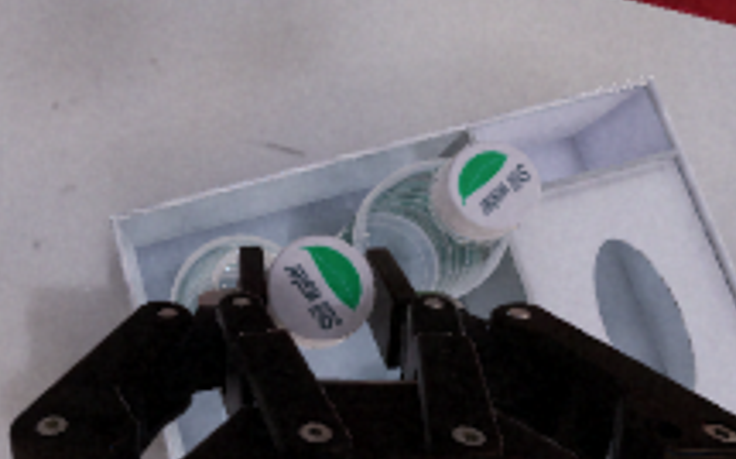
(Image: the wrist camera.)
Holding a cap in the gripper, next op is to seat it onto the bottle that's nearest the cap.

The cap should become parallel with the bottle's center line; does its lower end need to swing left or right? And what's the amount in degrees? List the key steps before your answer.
Lower end at (313, 295)
10 mm back along its center line: (318, 290)
If it were straight, that would be at (318, 291)
The difference has a component of 0.3 px left
At about 3.36 px/mm, that's 0.3 / 3.36 = 0.1 mm
Its top leans asin(0.1 / 10) = 1° that way, so its lower end points right
Answer: Left, 1°
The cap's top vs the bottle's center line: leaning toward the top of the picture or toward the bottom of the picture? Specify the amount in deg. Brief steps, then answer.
Lower end at (313, 295)
10 mm back along its center line: (318, 290)
If it were straight, that would be at (318, 291)
The difference has a component of 1.5 px toward the top of the picture
At about 3.34 px/mm, that's 1.5 / 3.34 = 0.4 mm
Its top leans asin(0.4 / 10) = 2° that way, so its lower end points toward the bottom of the picture
Answer: Up, 2°
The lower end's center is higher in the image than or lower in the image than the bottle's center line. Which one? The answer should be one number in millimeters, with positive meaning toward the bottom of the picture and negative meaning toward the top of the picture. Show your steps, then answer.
Lower end at (313, 295), bottle at (249, 282)
Gap along the axis ≈ 13.3 mm
Pushed straight on, it lands at (307, 300)
Its miss has a component of 18.2 px toward the bottom of the picture
Scale that way ≈ 2.99 px/mm
Offset = 18.2 / 2.99 = 6.1 mm
Answer: 6.1
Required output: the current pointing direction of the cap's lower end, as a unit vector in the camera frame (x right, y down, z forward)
[0.02, 0.24, 0.97]
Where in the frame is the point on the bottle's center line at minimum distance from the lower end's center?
(252, 276)
